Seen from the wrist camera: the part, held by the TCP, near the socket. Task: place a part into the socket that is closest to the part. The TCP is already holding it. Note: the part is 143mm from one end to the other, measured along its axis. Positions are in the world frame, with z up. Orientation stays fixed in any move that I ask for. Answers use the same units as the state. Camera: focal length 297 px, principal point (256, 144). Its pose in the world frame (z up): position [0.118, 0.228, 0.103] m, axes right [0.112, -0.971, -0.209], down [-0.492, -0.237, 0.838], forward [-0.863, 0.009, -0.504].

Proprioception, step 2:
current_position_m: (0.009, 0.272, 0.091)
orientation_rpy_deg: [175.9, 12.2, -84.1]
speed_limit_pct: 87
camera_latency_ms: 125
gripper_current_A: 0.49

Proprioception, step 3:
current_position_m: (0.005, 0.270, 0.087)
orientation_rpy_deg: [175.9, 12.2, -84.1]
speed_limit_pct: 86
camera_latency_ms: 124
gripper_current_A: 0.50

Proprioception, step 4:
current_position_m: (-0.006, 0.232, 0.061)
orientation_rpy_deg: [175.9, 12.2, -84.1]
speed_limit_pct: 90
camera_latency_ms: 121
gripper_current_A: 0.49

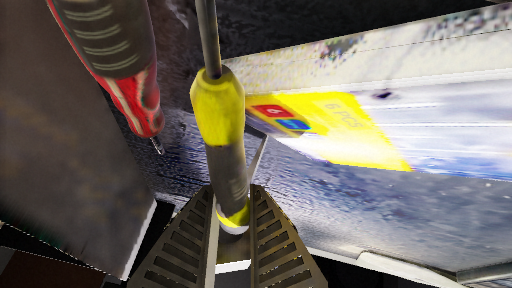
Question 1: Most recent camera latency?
121 ms
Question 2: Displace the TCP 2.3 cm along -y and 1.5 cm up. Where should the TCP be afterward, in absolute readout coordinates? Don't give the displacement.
(-0.006, 0.209, 0.076)
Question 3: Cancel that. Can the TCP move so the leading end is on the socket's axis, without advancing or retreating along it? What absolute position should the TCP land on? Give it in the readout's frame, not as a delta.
(-0.006, 0.235, 0.064)
